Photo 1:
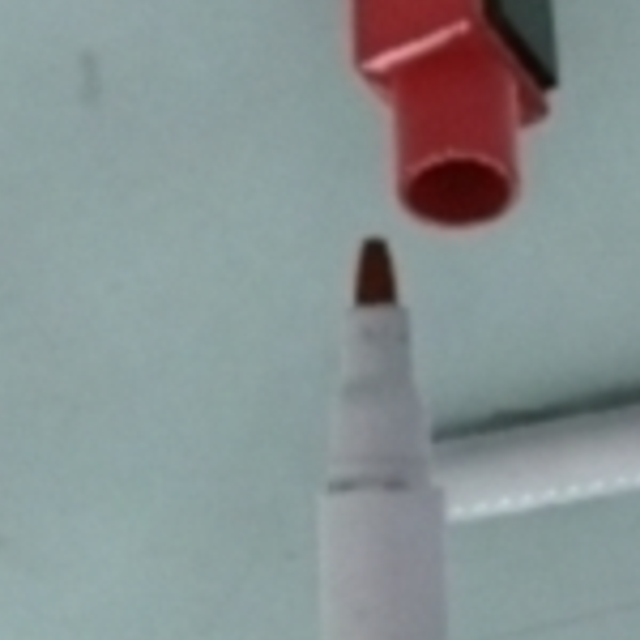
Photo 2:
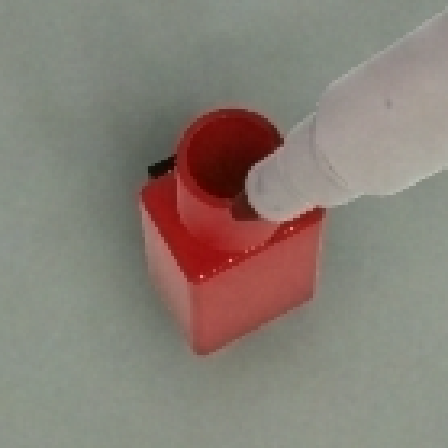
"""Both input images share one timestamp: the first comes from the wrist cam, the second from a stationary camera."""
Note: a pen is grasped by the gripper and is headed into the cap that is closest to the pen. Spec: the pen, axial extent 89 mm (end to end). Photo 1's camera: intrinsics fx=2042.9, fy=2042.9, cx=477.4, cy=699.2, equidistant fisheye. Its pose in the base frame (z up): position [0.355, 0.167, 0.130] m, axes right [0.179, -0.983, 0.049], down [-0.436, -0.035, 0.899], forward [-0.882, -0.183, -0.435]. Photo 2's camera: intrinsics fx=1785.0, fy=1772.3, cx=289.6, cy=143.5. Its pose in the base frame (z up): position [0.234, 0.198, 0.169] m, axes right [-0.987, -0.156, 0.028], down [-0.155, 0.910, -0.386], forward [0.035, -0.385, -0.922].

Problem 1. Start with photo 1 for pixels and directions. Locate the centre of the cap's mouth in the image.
[458, 191]

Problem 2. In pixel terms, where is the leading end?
[374, 237]

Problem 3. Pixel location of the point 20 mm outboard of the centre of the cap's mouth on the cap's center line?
[471, 419]

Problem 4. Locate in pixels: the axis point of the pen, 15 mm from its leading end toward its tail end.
[380, 445]

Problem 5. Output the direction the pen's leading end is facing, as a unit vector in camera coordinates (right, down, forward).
[-0.03, -1.00, -0.08]

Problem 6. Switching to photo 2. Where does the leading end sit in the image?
[238, 212]

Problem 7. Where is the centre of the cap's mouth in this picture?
[232, 157]

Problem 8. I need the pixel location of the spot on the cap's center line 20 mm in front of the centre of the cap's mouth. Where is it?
[231, 53]

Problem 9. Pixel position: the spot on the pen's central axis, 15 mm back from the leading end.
[342, 150]

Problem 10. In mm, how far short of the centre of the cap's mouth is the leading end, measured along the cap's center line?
3.6 mm

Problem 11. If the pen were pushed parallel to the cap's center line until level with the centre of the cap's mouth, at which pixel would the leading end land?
[238, 228]

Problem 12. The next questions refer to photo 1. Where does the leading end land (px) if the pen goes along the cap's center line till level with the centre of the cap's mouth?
[373, 198]

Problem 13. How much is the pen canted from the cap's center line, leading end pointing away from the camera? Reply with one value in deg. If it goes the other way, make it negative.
-30.2

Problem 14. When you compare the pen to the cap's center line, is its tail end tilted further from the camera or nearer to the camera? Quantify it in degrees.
Further, 30.2°

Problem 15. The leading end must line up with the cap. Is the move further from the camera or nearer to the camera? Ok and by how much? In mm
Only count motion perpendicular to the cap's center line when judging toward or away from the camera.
Nearer, 0.4 mm

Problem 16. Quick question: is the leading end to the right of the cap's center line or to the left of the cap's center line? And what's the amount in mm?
Left, 6.2 mm

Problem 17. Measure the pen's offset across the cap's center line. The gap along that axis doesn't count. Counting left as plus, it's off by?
6.2 mm

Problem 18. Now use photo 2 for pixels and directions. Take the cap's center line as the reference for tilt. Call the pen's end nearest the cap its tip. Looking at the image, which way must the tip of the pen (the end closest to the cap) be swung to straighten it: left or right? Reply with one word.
right

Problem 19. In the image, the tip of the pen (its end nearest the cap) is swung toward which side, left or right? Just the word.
left
